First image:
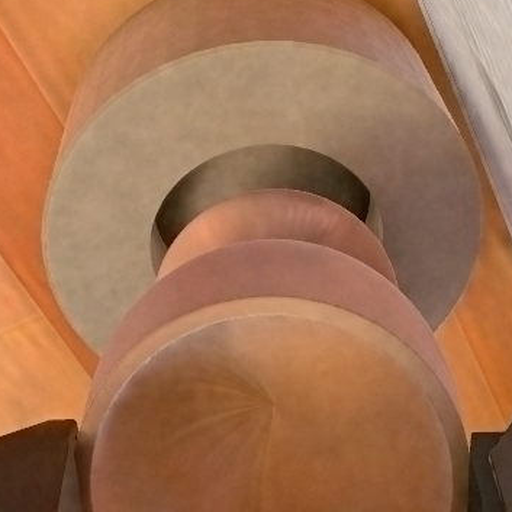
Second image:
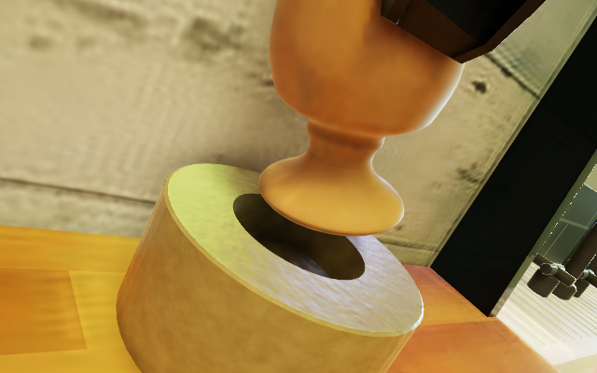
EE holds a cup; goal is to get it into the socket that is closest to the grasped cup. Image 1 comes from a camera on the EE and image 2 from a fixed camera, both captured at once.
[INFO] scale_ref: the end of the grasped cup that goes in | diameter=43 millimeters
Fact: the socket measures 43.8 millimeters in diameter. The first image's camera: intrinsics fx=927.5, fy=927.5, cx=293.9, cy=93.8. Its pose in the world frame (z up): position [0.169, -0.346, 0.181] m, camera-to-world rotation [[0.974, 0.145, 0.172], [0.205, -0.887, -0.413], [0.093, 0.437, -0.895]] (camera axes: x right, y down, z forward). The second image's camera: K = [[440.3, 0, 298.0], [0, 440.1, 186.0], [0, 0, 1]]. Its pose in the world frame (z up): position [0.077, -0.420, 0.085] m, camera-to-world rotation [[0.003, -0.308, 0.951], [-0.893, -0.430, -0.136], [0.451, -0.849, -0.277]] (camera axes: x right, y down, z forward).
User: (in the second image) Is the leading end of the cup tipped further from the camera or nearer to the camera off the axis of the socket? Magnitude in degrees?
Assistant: 12° further

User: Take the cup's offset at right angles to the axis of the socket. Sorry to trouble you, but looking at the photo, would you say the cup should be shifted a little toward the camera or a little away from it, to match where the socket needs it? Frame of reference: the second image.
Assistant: toward

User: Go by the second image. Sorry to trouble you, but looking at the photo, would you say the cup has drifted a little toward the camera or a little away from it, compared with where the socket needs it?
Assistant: away

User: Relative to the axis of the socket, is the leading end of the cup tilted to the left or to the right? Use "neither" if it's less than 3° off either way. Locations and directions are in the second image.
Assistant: Right
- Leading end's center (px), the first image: (276, 304)
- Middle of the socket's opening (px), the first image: (267, 246)
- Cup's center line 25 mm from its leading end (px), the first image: (275, 365)
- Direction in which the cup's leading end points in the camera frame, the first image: [-0.01, -0.15, 0.99]
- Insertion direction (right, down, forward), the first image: [-0.09, -0.44, 0.89]
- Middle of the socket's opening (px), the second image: (300, 232)
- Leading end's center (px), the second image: (329, 198)
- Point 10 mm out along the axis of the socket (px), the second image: (315, 204)
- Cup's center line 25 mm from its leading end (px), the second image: (348, 118)
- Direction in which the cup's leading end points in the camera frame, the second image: [-0.18, 0.88, 0.43]
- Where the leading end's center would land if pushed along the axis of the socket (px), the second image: (309, 235)
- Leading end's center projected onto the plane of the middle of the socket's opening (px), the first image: (271, 260)

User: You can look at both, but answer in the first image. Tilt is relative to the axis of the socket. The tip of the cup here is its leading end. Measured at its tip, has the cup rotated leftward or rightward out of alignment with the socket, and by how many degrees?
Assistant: Rightward, 3°

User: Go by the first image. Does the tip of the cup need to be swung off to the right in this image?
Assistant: No.

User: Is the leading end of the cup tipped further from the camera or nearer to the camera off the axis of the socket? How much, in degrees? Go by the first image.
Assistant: 18° further

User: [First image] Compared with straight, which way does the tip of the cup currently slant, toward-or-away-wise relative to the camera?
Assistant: Away from the camera
